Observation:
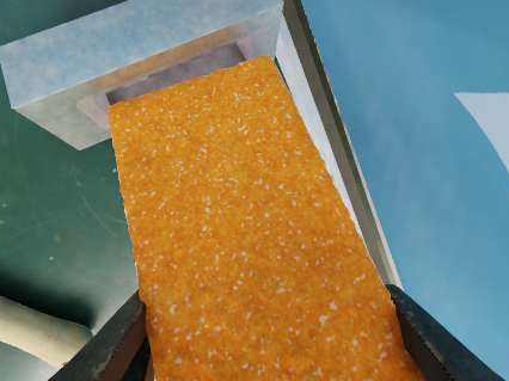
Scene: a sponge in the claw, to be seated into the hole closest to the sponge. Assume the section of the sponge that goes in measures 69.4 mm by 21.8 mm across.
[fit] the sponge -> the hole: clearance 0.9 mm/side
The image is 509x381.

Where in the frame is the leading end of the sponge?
[194, 91]

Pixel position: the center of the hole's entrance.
[181, 80]

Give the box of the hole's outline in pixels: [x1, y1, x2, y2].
[90, 33, 254, 124]

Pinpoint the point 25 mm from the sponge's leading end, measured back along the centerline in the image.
[211, 142]

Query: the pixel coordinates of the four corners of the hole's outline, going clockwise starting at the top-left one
[90, 98], [254, 33], [252, 67], [114, 124]

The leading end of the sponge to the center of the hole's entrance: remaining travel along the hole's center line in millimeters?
9.2 mm

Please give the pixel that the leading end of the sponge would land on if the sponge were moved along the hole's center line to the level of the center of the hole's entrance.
[186, 75]

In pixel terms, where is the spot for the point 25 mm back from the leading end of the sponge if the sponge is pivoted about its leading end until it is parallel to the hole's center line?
[218, 141]

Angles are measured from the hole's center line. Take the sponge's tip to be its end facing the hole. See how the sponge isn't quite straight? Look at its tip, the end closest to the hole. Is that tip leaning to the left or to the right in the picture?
Right

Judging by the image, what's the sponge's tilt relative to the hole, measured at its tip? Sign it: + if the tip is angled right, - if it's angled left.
6.4°

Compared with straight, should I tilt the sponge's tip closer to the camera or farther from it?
Closer to the camera.

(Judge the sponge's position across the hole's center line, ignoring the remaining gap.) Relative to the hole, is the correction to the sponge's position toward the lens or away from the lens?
Away from the lens

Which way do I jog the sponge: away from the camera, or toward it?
away

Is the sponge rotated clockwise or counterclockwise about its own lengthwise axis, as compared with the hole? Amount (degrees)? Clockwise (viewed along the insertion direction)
1.8 degrees counterclockwise

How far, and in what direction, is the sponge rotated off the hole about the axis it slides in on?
1.8 degrees counterclockwise

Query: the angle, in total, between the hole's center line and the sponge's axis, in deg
8.1
